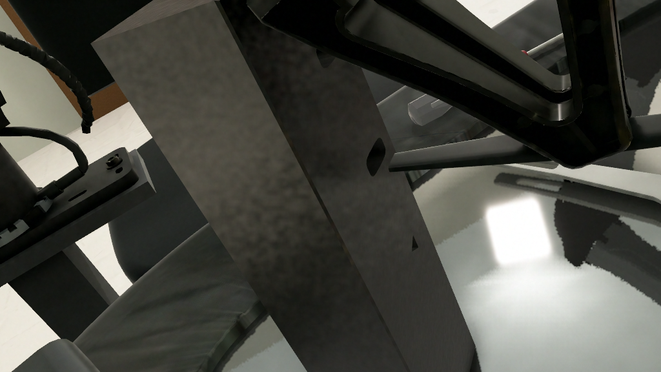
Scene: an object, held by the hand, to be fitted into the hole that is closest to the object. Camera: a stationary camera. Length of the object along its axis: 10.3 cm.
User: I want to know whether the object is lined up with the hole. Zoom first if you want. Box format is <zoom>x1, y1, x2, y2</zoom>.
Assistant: <zoom>330, 40, 530, 240</zoom>
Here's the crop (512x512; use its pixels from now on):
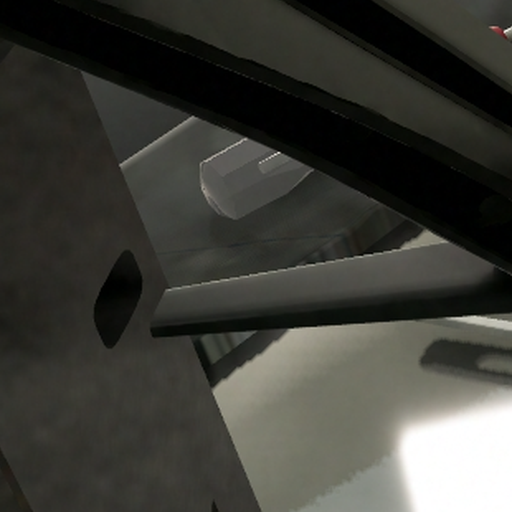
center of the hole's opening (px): [118, 298]
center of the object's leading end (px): [160, 313]
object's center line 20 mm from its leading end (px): [350, 289]
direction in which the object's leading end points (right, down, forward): [-0.86, 0.09, 0.51]
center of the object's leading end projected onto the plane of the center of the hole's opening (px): [105, 320]
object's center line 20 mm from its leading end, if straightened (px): [348, 290]
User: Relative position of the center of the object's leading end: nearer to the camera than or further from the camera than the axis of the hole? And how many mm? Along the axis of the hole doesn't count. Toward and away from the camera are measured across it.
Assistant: 3.7 mm nearer
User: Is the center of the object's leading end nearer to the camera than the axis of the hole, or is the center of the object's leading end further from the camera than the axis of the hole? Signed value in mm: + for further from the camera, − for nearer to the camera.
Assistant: -3.7
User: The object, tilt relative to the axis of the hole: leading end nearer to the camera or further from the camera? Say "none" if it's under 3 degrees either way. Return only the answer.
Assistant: none
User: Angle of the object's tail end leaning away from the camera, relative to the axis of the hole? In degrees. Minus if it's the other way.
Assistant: 1
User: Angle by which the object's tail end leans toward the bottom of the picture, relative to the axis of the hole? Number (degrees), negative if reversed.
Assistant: 0
